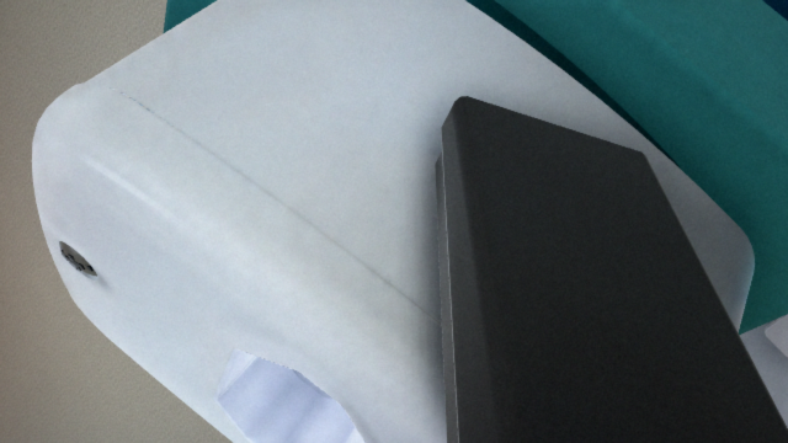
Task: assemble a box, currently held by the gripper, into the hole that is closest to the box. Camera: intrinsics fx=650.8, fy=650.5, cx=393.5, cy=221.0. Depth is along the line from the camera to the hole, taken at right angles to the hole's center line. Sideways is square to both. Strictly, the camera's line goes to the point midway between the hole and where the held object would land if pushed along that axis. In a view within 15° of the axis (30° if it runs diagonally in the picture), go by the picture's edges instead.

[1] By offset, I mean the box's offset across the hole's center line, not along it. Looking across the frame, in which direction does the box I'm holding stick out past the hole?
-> To the right.
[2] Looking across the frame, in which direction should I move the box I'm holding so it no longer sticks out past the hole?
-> To the left.
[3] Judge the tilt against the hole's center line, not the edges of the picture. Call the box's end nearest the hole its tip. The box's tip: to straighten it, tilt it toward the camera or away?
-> Away, by 4°.
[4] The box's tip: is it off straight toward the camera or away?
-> Toward, by 4°.
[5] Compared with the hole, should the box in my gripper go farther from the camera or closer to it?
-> It should go farther from the camera.
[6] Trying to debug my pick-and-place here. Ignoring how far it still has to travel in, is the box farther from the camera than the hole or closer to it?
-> Closer
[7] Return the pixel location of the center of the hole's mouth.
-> [449, 145]
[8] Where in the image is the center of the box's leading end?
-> [464, 185]
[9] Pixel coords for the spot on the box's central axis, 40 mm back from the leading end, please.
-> [319, 378]
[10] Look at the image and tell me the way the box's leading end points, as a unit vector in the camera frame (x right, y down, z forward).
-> [0.52, -0.65, 0.55]
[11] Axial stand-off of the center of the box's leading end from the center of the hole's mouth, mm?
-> 17.3 mm
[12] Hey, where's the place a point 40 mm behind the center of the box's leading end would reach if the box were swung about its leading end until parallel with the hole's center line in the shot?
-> [316, 365]
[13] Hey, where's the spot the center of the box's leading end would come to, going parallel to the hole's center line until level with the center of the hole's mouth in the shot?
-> [509, 131]
